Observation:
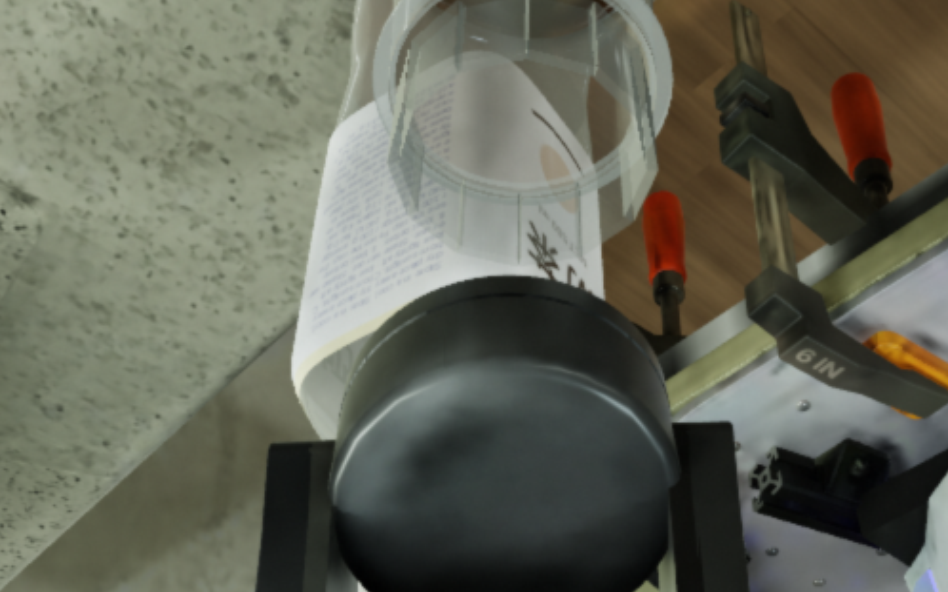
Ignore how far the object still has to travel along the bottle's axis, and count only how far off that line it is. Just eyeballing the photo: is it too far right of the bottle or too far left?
It's too far left.
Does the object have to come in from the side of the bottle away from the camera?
Yes
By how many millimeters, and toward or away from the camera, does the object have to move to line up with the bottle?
16.7 mm toward the camera.
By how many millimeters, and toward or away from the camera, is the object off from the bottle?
16.7 mm away from the camera.
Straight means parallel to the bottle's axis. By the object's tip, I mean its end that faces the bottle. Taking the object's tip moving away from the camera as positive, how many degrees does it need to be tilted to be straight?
-16°
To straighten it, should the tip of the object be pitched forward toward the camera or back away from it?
The tip should be pitched forward toward the camera.
